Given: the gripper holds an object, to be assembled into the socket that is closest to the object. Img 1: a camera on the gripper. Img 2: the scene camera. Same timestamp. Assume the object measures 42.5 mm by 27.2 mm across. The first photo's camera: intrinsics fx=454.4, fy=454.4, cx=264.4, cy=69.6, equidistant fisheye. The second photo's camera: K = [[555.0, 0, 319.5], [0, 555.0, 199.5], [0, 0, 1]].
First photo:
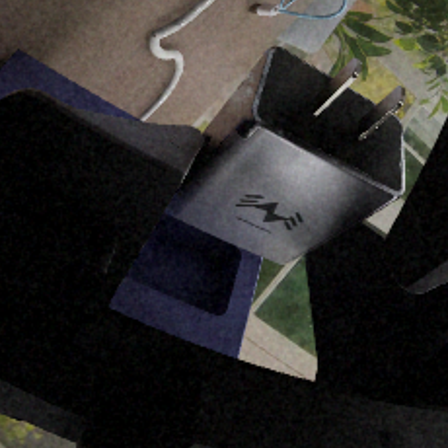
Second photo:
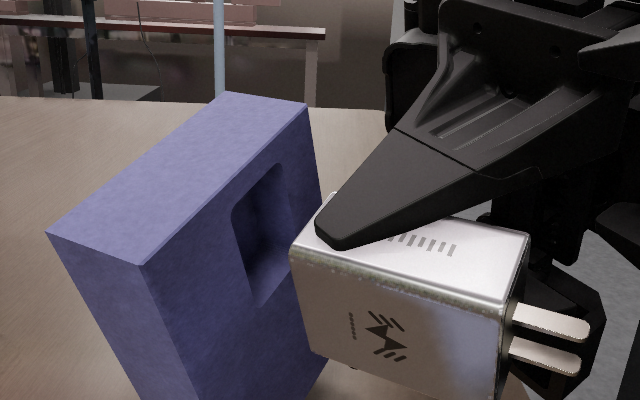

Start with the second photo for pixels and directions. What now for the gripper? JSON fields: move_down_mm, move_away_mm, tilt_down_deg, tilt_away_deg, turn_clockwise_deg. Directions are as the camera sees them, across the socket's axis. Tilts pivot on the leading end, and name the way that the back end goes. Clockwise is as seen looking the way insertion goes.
{"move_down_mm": -5.7, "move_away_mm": 12.9, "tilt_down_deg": 1, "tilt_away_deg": 0, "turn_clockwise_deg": 1}

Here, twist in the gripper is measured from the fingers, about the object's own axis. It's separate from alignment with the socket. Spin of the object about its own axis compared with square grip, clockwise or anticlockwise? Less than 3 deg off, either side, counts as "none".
none
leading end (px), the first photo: (238, 206)
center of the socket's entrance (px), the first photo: (178, 259)
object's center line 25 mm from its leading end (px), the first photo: (279, 171)
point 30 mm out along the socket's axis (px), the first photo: (213, 229)
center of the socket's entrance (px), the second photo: (268, 237)
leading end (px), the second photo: (322, 273)
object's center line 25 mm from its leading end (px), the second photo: (406, 298)
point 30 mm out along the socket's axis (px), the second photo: (351, 261)
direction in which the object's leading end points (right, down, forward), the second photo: [-0.87, -0.20, 0.45]
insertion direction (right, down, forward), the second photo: [-0.87, -0.21, 0.45]
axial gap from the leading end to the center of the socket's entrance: 27.7 mm
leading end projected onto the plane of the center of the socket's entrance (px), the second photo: (242, 248)
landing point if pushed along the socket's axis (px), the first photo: (204, 236)
